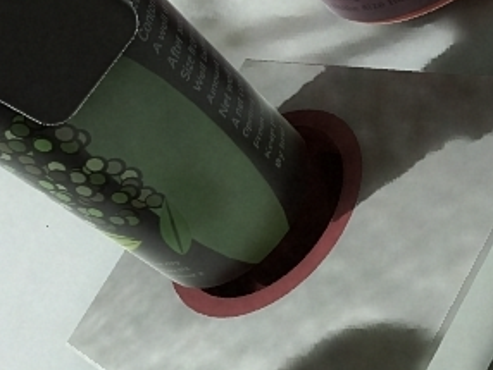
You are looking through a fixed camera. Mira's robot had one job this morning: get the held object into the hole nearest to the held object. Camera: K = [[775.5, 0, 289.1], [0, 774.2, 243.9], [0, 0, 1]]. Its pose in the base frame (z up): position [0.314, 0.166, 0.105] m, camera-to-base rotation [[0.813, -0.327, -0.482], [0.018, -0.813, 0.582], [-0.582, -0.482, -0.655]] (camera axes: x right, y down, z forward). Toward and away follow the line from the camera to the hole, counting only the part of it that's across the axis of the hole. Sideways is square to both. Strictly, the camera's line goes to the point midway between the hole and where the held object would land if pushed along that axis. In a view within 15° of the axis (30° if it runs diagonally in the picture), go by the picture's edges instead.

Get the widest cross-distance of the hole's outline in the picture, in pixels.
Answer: 200 px

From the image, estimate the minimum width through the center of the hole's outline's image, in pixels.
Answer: 122 px

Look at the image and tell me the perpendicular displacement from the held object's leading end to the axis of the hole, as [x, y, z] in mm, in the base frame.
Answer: [5.8, -2.6, 0.0]

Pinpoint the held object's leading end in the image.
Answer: x=230, y=201

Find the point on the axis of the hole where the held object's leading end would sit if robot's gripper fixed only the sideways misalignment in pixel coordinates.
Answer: x=251, y=201

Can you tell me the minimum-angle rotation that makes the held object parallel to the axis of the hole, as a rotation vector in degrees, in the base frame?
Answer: [-1, -1, 0]

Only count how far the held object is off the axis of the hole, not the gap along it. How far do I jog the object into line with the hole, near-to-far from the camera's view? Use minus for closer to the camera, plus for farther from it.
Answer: -5.7 mm

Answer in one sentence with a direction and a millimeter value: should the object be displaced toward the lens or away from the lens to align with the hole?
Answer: It should be displaced 5.7 mm toward the lens.

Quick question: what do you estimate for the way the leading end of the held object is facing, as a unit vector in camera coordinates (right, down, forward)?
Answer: [0.56, 0.47, 0.68]

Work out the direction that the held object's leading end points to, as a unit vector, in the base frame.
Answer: [-0.02, 0.02, -1.00]

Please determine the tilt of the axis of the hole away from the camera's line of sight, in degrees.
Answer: 53°

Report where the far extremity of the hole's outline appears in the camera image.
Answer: x=215, y=173

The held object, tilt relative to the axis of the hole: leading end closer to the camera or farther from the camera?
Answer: farther

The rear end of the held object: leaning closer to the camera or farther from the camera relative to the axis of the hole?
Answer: closer

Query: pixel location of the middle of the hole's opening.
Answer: x=258, y=208

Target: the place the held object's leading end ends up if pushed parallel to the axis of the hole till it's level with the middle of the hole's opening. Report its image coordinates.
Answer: x=237, y=208

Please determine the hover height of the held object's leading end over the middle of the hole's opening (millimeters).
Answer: 2.6 mm

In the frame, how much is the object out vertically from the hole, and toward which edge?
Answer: 2.9 mm, toward the bottom edge

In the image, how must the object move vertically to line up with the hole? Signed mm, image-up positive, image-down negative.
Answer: +2.9 mm

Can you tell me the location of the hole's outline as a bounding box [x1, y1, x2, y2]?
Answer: [183, 125, 342, 297]

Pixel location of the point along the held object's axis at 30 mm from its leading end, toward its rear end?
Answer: x=131, y=120

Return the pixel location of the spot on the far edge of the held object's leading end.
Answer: x=189, y=167
